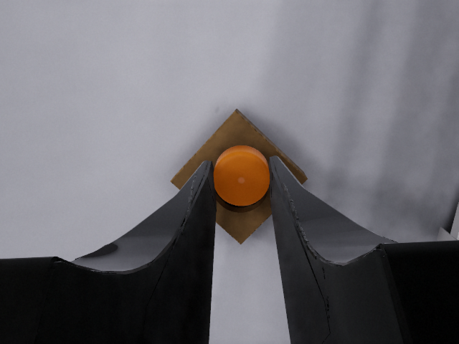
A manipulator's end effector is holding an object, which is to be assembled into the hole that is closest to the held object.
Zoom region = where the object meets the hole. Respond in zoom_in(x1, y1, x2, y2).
zoom_in(190, 100, 350, 260)
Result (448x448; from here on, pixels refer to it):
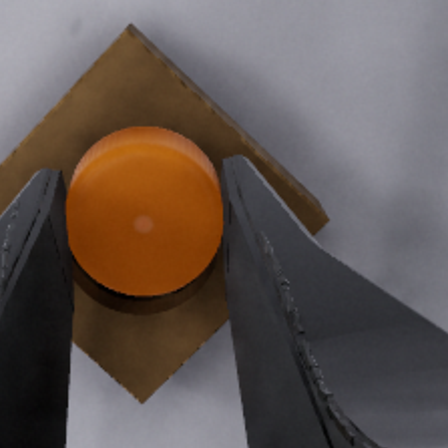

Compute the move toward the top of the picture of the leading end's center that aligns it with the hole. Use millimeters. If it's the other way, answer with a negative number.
-6.6

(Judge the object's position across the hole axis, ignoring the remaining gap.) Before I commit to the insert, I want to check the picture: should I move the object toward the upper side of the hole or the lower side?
Move it toward the lower side in the picture.

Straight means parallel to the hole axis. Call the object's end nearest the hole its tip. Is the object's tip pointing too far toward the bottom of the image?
No

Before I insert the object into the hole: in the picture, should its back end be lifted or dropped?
Lifted

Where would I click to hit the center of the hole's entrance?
[140, 238]

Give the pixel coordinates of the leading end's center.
[144, 200]

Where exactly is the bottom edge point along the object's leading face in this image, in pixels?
[144, 272]

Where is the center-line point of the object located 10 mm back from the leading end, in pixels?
[143, 222]

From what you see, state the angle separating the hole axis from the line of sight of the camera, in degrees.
14

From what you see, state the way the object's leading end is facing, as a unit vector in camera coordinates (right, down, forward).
[0.05, -0.28, 0.96]

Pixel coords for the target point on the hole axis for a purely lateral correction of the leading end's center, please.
[139, 246]
